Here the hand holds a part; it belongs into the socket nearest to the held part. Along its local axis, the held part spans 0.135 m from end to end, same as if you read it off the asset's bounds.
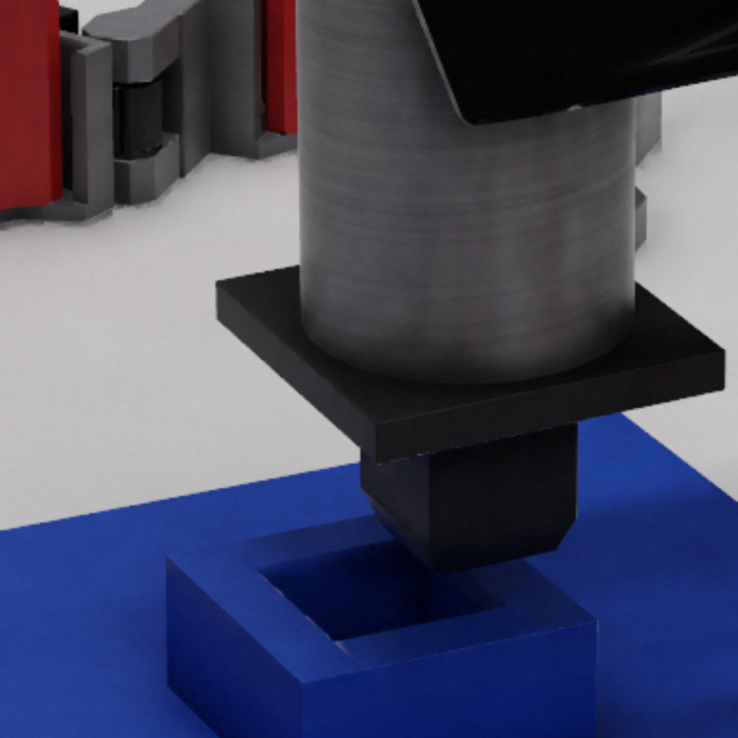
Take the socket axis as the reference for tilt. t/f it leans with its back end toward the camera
true
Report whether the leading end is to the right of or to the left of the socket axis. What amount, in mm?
right, 10.8 mm
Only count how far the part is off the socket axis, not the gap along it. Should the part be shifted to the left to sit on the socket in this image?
Yes
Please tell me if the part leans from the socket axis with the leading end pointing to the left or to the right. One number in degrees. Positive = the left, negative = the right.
-0.8
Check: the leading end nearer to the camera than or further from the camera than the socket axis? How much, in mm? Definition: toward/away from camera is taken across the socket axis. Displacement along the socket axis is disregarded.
nearer, 2.4 mm
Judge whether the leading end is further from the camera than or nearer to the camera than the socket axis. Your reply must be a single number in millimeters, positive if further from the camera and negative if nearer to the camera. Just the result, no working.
-2.4
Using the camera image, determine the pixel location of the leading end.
(468, 538)
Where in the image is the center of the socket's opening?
(379, 586)
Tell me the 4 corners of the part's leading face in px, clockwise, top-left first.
(374, 524), (500, 497), (563, 552), (435, 581)
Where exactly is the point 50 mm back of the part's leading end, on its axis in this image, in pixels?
(467, 160)
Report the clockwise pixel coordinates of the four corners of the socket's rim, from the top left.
(257, 568), (421, 535), (503, 604), (337, 639)
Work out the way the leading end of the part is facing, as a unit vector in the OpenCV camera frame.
[-0.01, 0.92, 0.40]
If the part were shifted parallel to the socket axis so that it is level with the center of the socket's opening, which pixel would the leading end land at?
(468, 595)
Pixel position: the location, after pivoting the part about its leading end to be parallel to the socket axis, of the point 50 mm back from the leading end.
(472, 156)
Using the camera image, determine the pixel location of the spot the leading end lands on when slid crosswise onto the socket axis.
(380, 530)
